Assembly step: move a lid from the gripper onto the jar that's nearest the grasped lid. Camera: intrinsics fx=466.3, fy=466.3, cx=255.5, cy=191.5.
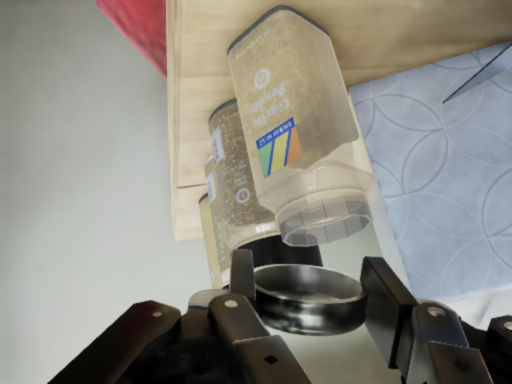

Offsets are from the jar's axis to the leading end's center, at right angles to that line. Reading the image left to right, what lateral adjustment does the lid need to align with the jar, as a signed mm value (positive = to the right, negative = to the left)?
+12.3 mm

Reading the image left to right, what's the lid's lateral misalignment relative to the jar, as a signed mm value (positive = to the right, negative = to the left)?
-12.3 mm

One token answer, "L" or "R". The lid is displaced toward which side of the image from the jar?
L

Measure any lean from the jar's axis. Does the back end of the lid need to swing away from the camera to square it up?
No

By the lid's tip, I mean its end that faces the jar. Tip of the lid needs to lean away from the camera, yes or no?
Yes

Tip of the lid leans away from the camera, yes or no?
No

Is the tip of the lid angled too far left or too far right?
Too far right

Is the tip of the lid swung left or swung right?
It's swung right.

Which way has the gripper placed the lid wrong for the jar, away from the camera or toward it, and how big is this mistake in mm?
Toward the camera, 22.9 mm.
